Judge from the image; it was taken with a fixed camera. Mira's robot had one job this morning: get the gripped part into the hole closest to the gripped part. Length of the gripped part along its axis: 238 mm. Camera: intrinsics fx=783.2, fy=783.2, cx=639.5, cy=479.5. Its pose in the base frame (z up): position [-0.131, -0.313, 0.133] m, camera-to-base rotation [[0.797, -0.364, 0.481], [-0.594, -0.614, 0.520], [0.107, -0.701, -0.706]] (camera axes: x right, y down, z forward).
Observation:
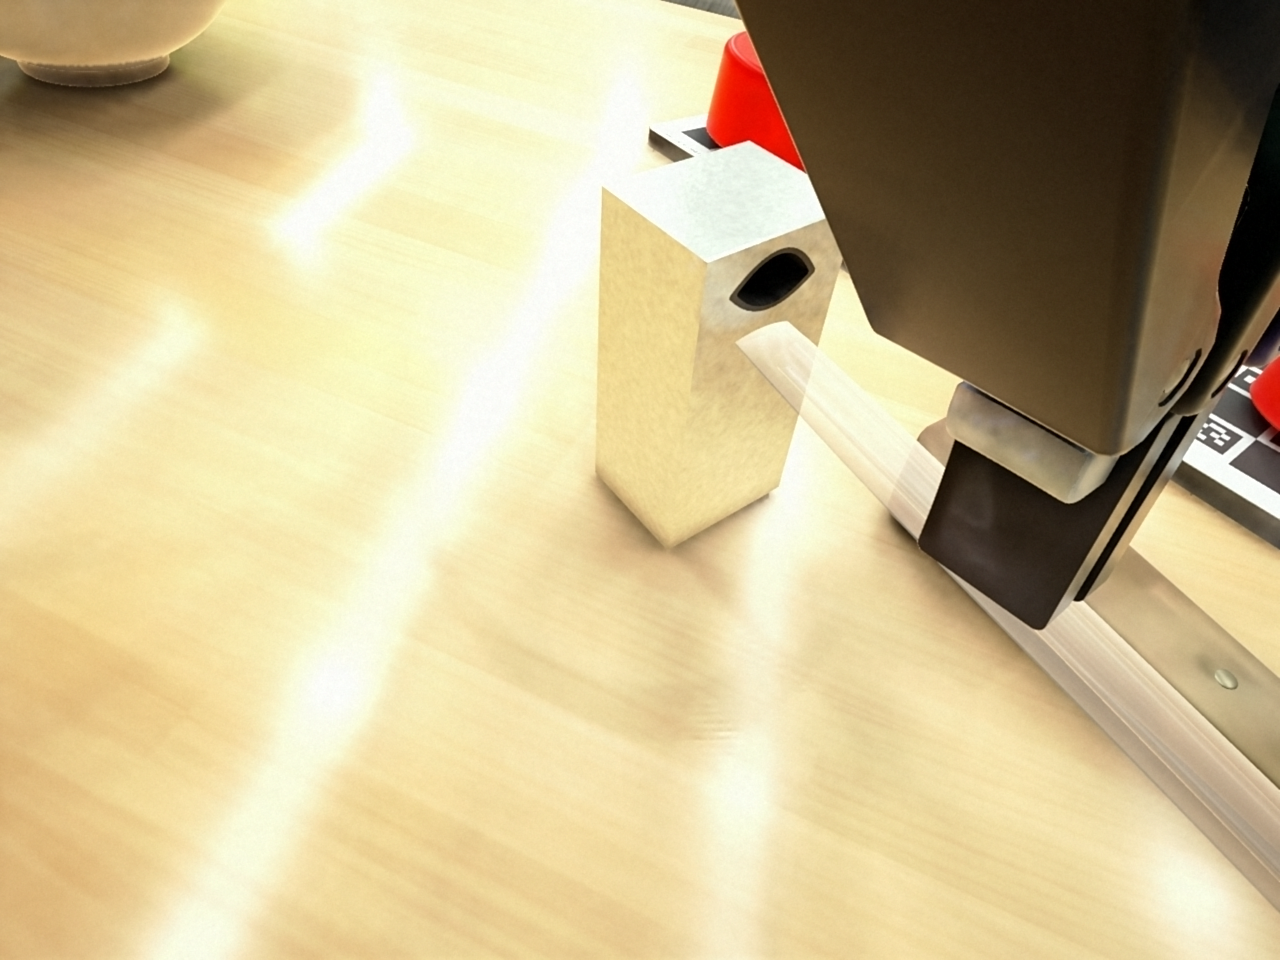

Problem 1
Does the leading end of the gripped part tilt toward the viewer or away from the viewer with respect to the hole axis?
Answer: Toward
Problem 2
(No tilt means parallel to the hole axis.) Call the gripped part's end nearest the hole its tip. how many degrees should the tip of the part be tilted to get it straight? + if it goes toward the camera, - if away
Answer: -7°
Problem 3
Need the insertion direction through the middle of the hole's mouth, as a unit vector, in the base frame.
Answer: [0.00, 1.00, 0.00]
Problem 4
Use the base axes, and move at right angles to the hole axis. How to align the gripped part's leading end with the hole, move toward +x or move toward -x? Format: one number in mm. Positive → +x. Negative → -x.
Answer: 3.8
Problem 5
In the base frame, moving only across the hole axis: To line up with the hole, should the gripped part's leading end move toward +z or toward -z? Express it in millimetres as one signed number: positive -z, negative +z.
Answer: -7.8
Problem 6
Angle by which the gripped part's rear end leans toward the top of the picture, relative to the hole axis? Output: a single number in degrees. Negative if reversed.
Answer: -7
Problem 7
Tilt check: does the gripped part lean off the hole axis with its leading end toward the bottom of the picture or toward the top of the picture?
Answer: Up
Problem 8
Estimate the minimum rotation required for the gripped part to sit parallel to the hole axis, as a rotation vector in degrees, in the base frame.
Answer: [-10, 0, -1]
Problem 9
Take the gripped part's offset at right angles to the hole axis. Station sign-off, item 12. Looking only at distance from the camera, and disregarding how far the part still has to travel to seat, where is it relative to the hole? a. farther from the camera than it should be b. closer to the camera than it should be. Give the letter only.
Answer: a
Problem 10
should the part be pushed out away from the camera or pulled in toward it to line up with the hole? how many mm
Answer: pulled in toward the camera, 1.8 mm
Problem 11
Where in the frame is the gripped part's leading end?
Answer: (761, 331)
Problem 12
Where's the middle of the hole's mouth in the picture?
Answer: (774, 279)
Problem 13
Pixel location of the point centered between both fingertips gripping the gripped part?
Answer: (1007, 565)
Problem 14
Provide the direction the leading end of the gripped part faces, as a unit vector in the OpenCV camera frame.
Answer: [-0.58, -0.71, 0.39]
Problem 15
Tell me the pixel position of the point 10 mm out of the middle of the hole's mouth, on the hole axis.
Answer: (814, 307)
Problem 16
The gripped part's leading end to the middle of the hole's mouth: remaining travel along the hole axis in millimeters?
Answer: 3.2 mm
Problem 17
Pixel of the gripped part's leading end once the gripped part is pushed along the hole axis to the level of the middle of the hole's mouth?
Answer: (750, 322)
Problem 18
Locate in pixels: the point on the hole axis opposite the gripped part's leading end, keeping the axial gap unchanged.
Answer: (786, 288)
